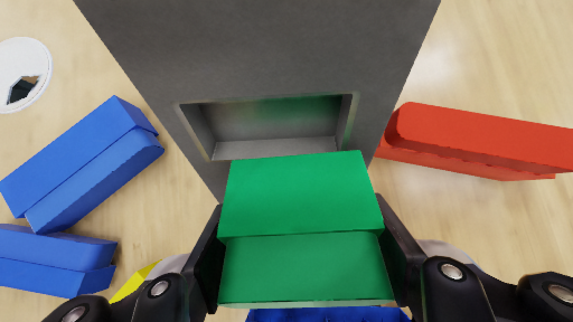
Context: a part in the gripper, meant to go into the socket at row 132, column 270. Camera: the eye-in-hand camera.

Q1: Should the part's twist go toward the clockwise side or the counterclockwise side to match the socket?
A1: clockwise
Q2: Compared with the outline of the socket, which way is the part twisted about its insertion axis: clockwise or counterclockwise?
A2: It's twisted counterclockwise.
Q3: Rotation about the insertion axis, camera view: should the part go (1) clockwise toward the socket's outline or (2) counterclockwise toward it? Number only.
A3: 1
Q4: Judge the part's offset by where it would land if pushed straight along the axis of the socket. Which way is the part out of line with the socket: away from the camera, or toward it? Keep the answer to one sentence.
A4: It is out of line away from the camera.
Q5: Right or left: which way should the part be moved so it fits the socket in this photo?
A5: left
